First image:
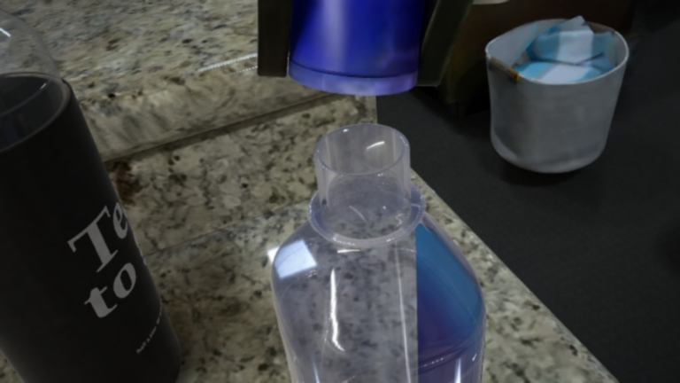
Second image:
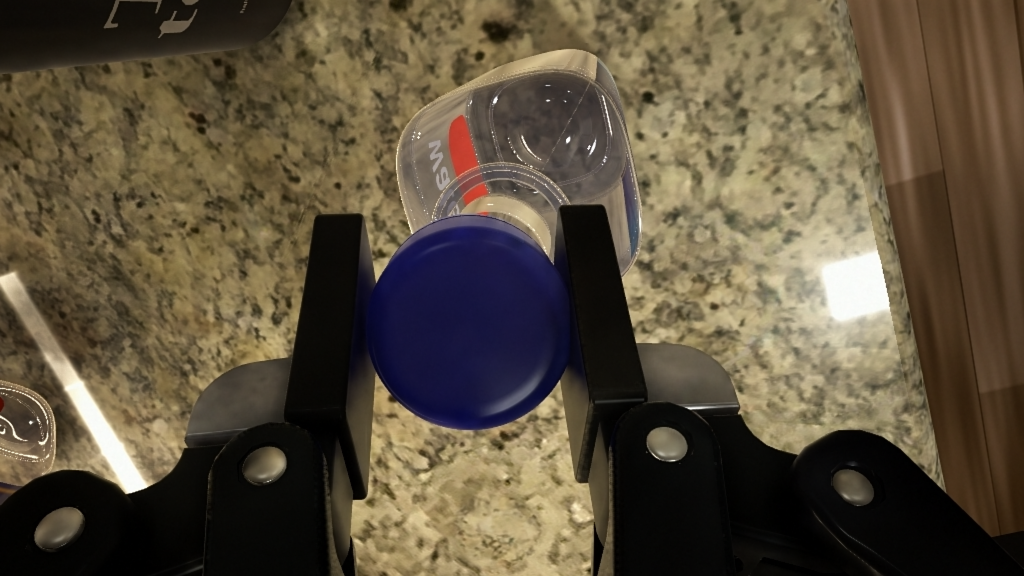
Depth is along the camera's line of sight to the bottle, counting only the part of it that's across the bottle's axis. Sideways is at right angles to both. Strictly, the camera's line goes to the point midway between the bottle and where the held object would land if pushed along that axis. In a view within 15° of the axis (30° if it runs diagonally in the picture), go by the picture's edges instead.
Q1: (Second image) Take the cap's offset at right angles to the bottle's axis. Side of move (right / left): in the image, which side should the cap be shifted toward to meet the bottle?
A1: Right

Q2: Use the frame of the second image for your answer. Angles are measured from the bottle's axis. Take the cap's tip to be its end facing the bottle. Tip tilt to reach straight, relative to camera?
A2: 15° toward the camera.

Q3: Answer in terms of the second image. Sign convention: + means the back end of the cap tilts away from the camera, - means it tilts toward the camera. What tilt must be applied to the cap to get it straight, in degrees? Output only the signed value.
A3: +15

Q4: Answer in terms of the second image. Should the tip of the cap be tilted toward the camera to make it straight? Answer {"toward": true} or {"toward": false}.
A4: {"toward": true}

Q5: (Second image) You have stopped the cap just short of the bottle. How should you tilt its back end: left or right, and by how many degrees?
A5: Left, 5°

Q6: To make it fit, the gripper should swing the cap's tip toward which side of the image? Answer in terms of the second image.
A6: Right
